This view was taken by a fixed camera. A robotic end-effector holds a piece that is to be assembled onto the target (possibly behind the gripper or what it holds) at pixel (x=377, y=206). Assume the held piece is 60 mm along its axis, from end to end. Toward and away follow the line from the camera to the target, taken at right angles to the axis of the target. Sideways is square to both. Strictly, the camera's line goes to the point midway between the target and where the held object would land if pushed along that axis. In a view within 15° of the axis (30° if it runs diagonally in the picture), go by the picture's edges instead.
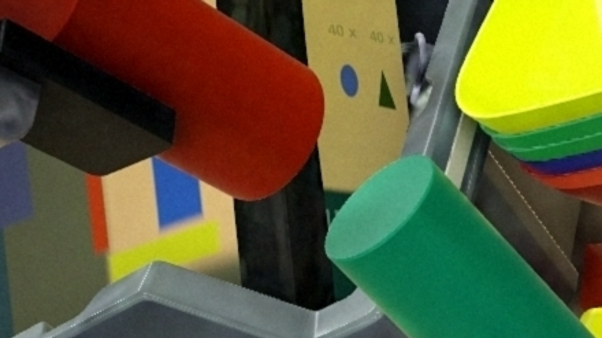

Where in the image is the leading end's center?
[269, 131]
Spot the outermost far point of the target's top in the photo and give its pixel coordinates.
[357, 186]
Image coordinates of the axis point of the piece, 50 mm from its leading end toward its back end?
[71, 18]
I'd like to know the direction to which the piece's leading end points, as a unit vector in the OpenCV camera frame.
[0.62, 0.34, 0.71]
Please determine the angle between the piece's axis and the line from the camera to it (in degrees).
51.4°
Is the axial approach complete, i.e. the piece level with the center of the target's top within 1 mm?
no
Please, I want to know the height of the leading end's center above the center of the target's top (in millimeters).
29.5 mm
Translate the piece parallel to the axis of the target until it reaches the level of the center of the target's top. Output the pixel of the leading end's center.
[365, 229]
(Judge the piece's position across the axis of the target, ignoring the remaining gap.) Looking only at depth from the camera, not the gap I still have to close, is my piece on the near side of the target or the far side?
It's on the near side.
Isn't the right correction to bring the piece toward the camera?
No
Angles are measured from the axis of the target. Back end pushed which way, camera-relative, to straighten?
Away from the camera.
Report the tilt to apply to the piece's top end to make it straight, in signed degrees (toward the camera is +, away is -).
-20.8°
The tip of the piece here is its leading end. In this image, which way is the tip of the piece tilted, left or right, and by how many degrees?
Right, 12.2 degrees
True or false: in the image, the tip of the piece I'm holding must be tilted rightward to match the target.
False
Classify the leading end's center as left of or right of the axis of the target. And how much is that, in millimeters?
left, 5.1 mm
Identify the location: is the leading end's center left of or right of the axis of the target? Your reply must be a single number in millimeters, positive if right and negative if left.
-5.1
